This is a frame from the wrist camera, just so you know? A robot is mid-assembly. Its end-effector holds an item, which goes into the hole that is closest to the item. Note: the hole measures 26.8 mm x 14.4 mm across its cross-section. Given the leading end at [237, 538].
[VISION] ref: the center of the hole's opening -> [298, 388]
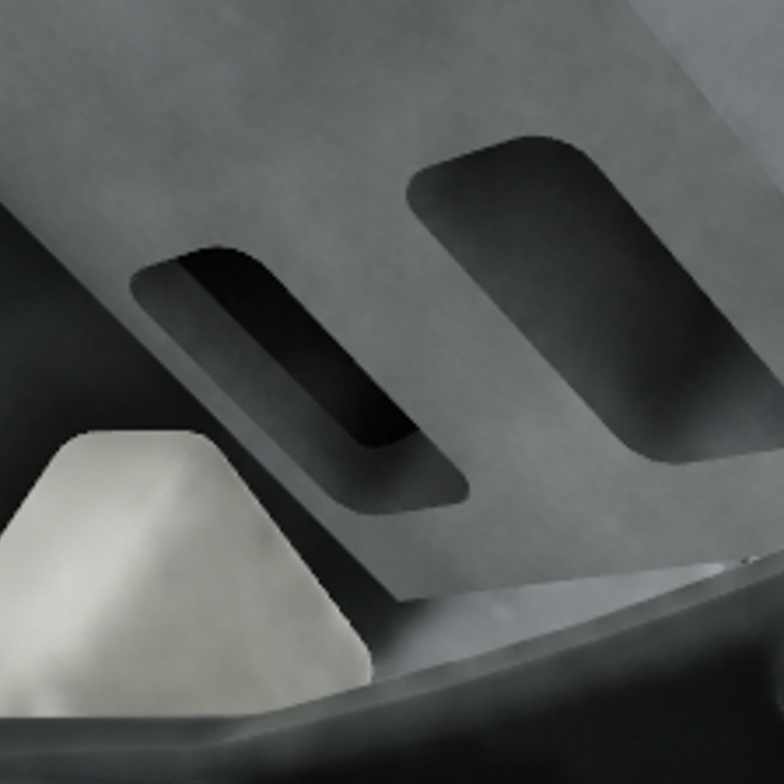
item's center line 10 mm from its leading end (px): [168, 656]
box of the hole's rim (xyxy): [112, 235, 486, 521]
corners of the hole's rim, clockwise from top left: [112, 279], [236, 235], [486, 498], [352, 521]
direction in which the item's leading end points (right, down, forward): [0.46, -0.72, 0.52]
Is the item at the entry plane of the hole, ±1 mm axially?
no
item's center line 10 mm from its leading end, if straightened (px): [168, 655]
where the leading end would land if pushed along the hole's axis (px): [312, 412]
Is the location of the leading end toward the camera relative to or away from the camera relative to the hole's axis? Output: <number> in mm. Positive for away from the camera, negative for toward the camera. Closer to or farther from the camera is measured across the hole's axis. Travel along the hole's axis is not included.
1.9
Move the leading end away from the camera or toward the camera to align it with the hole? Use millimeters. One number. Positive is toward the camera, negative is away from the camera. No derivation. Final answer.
1.9
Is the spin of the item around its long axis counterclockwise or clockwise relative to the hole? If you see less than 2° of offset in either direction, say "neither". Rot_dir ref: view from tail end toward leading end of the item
clockwise
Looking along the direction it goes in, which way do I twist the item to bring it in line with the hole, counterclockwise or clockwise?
Twist it 13° counterclockwise.
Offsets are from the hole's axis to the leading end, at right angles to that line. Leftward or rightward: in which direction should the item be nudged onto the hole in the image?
Leftward
